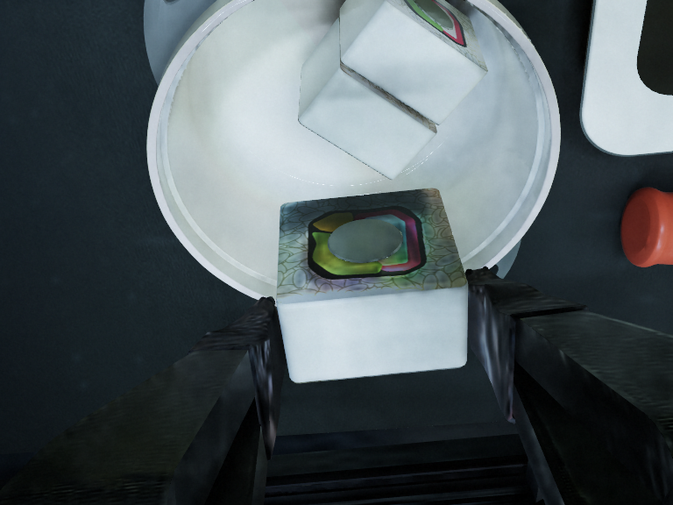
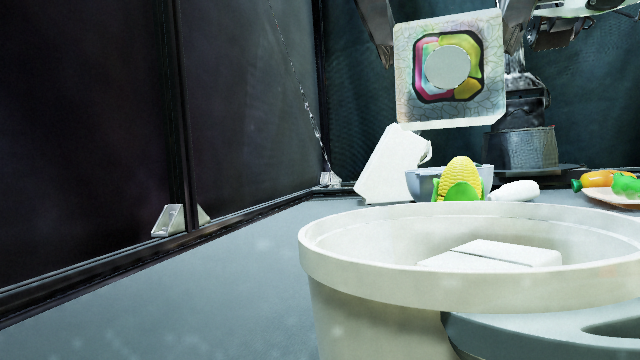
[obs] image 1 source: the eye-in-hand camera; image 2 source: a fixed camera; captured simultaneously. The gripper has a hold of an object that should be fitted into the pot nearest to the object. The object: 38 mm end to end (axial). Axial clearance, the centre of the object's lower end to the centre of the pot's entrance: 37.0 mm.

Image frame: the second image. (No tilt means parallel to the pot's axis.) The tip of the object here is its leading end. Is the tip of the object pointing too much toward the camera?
Yes

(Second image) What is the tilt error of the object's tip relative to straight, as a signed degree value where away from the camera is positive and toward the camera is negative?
-5°

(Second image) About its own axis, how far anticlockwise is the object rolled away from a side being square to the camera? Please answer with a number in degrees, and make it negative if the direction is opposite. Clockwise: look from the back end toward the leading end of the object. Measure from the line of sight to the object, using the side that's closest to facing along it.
3

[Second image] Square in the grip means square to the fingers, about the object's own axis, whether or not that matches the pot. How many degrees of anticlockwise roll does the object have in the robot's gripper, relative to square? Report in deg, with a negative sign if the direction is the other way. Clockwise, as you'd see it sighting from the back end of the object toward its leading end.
0

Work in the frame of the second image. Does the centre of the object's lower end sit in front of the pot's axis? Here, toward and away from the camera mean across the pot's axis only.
no

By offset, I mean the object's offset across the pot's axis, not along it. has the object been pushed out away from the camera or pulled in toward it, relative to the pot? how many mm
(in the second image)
pushed out away from the camera, 7.0 mm
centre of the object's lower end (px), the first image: (362, 232)
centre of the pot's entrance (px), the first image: (354, 171)
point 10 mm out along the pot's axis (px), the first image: (356, 191)
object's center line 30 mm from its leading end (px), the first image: (372, 313)
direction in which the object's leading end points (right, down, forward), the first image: [-0.04, -0.58, 0.82]
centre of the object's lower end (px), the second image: (447, 124)
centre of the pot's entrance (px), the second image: (453, 222)
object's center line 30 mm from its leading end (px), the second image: (444, 47)
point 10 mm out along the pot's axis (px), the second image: (451, 195)
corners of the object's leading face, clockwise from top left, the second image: (396, 124), (506, 115), (495, 124), (401, 131)
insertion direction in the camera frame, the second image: [0.07, 1.00, 0.06]
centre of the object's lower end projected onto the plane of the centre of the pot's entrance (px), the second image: (452, 218)
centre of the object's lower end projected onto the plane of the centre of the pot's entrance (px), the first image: (354, 150)
